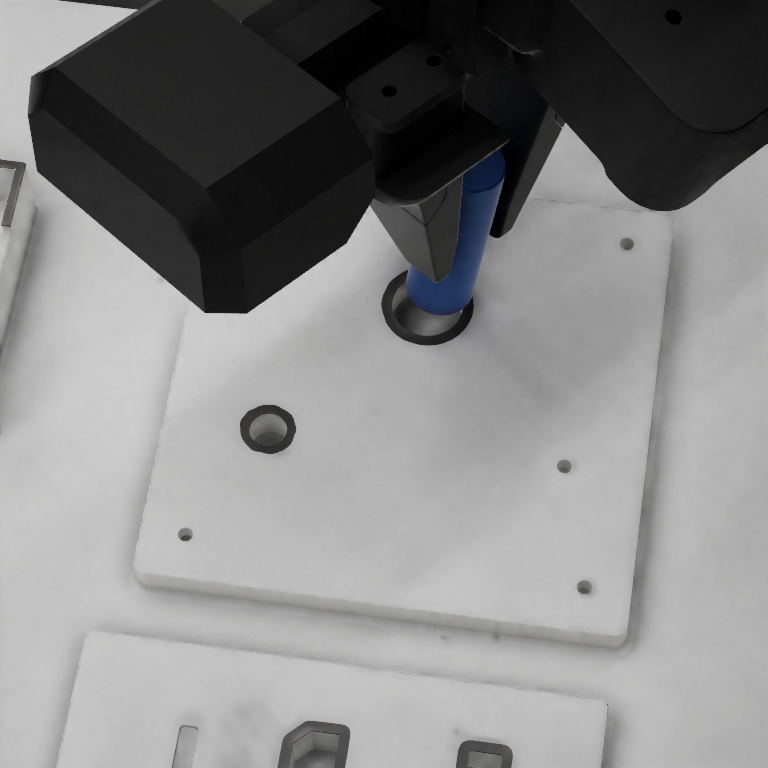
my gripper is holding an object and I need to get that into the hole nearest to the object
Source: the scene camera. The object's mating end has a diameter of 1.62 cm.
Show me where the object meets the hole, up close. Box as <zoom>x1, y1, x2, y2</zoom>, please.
<zoom>320, 80, 580, 340</zoom>
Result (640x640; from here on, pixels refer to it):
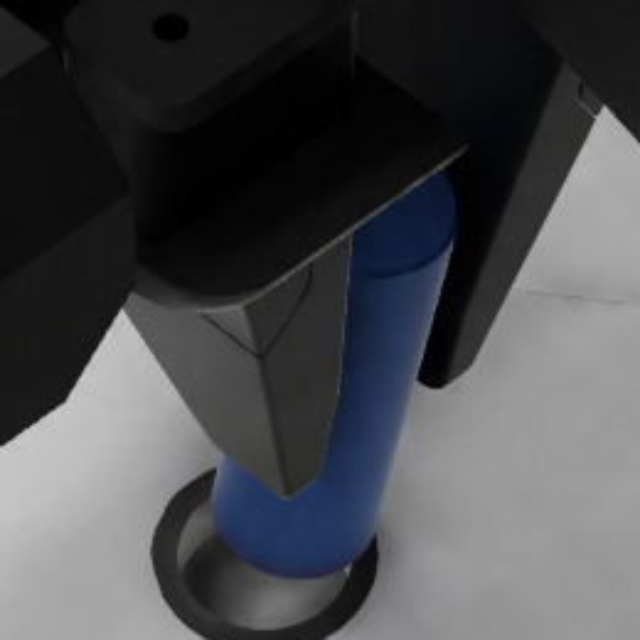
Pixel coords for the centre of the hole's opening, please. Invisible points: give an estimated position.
(264,553)
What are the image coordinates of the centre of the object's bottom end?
(293,512)
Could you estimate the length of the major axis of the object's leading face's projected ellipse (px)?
168
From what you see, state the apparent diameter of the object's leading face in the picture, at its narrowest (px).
138
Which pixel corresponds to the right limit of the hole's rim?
(352,554)
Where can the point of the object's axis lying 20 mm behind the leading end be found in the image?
(320,394)
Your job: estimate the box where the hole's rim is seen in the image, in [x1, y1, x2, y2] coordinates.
[177, 478, 351, 629]
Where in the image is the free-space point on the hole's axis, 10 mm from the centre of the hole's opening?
(264,500)
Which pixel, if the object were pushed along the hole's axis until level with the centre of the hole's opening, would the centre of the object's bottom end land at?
(293,523)
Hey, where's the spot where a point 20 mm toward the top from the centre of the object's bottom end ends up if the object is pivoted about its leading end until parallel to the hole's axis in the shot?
(295,403)
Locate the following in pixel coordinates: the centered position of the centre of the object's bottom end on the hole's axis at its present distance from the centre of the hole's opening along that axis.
(264,542)
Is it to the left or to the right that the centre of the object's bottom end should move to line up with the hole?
Left
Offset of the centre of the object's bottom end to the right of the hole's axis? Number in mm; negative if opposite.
3
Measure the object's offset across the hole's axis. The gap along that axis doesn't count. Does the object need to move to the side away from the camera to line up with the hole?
No
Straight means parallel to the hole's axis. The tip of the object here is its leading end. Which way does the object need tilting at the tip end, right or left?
Right
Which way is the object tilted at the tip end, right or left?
Left
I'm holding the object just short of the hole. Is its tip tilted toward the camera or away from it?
Toward the camera.
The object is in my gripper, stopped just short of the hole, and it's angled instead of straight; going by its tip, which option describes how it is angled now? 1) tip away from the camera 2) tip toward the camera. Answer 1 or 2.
2
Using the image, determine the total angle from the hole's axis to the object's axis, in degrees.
7.4
